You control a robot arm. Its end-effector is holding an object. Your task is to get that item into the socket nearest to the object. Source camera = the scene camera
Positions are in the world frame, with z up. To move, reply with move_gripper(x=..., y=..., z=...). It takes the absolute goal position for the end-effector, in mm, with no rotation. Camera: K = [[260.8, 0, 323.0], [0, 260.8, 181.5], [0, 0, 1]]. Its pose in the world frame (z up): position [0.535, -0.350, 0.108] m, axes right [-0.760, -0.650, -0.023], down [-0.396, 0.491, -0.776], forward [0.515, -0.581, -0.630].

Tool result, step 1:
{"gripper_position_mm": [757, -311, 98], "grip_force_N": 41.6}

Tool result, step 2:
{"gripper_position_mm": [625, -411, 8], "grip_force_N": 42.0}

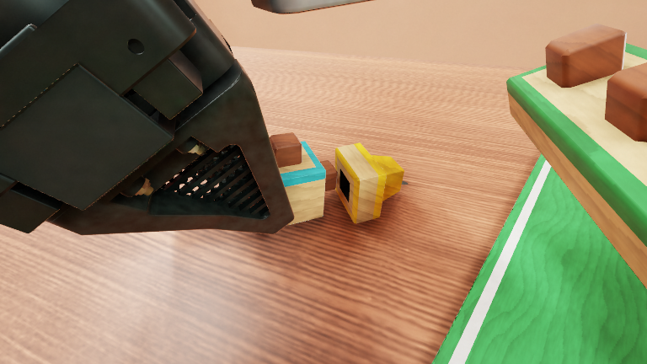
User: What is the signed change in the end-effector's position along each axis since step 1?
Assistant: [-132, -100, -90]
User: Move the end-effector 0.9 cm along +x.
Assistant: move_gripper(x=634, y=-411, z=8)
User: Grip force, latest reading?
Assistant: 42.0 N
